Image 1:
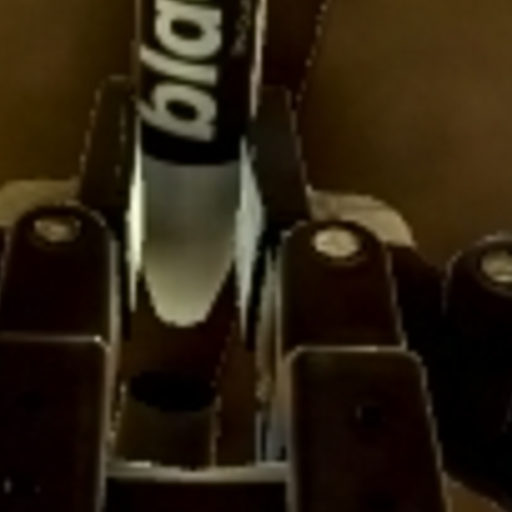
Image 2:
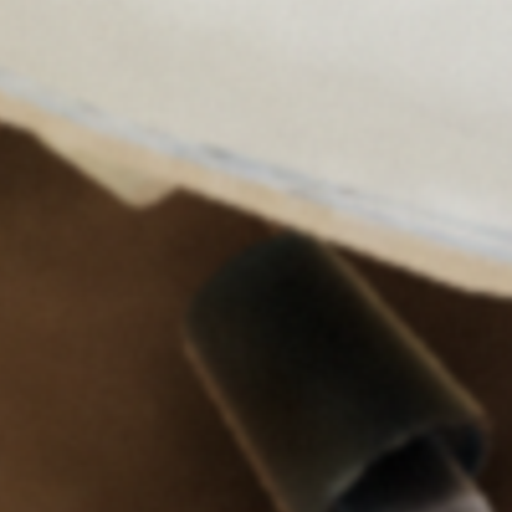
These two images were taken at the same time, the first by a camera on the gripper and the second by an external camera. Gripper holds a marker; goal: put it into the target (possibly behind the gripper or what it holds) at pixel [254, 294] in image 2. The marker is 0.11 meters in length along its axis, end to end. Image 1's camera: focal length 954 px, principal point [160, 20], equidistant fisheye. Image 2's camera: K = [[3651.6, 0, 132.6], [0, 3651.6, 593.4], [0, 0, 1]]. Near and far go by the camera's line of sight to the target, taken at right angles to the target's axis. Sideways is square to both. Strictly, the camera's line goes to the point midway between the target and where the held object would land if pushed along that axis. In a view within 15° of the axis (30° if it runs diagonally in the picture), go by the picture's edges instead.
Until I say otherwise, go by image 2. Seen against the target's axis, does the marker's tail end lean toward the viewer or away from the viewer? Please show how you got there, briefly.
Leading end at [168, 178]
10 mm back along its center line: [105, 91]
If it were straight, that would be at [110, 100]
The difference has a component of 12.9 px toward the viewer
At about 5.83 px/mm, that's 12.9 / 5.83 = 2.2 mm
Its tail end leans asin(2.2 / 10) = 13° that way, so its leading end points away from the viewer
=> toward
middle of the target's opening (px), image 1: [171, 392]
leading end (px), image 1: [182, 310]
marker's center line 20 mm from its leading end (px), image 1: [189, 195]
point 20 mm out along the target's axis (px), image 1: [187, 276]
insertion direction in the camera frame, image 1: [-0.12, 0.99, 0.06]
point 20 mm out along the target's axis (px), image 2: [136, 135]
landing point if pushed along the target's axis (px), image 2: [254, 293]
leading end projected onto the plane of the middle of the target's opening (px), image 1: [170, 392]
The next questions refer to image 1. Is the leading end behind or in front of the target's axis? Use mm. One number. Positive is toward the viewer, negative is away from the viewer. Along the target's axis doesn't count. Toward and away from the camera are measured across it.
0.2
